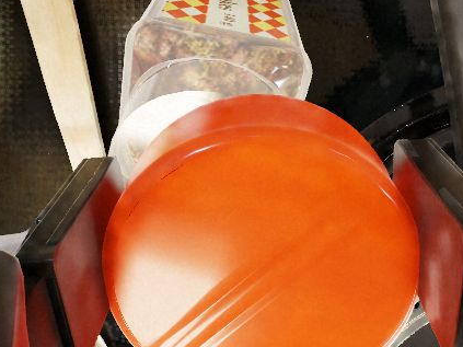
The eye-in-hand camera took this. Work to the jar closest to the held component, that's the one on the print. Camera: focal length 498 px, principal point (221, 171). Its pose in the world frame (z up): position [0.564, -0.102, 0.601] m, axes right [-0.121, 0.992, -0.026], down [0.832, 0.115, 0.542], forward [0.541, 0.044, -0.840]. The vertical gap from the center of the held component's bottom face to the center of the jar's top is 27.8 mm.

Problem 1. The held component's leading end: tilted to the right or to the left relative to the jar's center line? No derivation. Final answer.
Right
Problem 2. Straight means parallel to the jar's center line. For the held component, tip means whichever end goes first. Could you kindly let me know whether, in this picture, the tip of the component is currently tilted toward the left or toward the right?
The tip is tilted toward the right.
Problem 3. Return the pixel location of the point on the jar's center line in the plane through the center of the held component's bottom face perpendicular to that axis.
(193, 248)
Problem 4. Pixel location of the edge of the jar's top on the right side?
(296, 181)
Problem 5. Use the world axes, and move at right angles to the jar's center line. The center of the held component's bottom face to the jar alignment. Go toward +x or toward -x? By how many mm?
+x, 8 mm
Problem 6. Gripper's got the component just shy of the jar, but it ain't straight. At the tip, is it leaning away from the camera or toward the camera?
Away
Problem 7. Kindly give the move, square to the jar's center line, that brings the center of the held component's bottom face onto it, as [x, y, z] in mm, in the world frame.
[8.3, -12.7, 0.0]
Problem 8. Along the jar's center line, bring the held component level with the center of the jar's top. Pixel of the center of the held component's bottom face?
(253, 158)
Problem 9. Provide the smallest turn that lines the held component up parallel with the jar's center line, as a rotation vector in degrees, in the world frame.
[-3, 11, 0]
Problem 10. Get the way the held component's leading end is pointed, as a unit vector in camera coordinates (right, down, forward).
[0.05, -0.36, 0.93]
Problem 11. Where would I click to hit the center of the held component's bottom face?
(256, 225)
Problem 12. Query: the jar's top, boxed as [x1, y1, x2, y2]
[106, 91, 296, 250]
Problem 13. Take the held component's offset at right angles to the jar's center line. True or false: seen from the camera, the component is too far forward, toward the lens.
True
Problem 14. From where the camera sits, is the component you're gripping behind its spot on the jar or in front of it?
In front
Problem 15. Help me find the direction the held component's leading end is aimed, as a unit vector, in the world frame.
[0.19, 0.05, -0.98]
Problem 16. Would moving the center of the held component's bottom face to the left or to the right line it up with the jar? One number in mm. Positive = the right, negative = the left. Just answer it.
-14
